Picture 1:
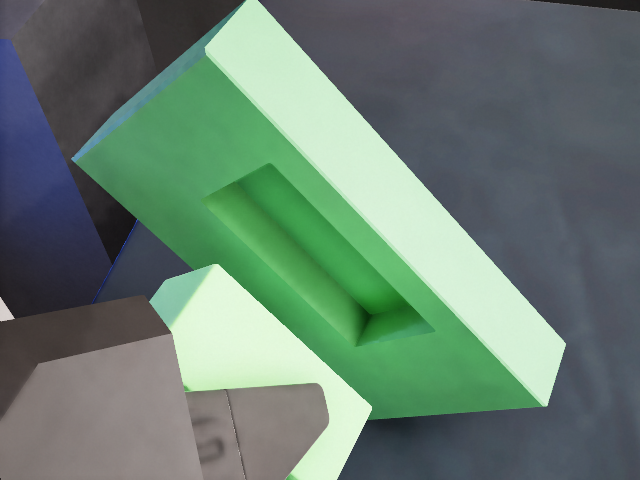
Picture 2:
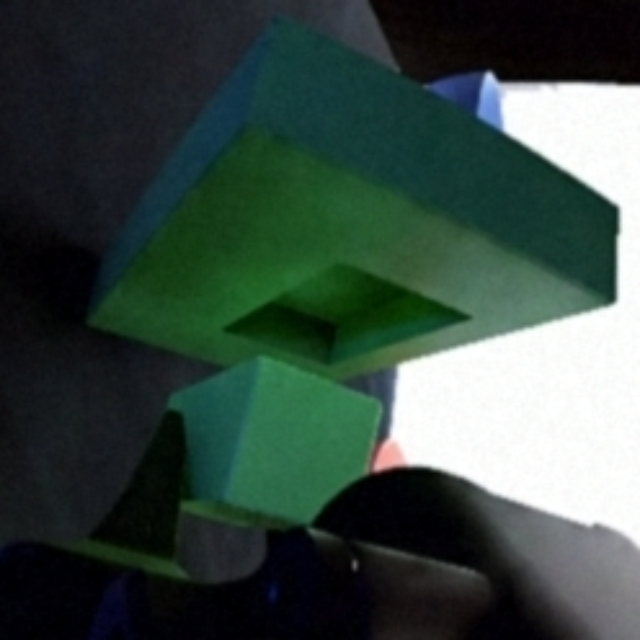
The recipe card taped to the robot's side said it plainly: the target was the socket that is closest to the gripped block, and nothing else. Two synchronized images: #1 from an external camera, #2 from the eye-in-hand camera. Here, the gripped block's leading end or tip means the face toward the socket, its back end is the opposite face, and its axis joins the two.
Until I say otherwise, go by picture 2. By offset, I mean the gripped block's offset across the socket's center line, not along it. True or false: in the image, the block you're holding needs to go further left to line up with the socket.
False
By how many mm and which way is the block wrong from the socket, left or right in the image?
12.8 mm left
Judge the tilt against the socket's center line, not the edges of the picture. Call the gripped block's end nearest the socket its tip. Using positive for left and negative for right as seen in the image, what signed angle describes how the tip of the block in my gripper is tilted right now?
-3°
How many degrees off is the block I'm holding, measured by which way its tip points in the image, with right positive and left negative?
3°
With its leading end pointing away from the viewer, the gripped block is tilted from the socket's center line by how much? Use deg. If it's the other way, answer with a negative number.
1
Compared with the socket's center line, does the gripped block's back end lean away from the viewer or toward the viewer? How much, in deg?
1° toward
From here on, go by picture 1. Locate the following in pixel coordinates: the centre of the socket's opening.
[317, 265]
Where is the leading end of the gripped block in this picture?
[269, 342]
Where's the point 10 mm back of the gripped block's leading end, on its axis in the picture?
[250, 373]
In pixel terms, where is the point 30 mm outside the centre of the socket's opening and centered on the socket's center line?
[266, 353]
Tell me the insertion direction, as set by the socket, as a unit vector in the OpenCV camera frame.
[0.42, -0.71, 0.56]
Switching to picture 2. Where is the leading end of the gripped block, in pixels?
[263, 396]
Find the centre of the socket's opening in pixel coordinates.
[332, 323]
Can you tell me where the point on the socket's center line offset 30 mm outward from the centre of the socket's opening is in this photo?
[309, 445]
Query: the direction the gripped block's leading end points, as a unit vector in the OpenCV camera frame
[0.23, -0.95, 0.22]
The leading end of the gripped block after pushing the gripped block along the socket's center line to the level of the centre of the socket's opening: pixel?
[280, 312]
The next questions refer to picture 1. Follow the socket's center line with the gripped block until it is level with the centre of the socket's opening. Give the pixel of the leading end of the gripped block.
[303, 284]
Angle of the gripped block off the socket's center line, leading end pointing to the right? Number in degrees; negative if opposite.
1
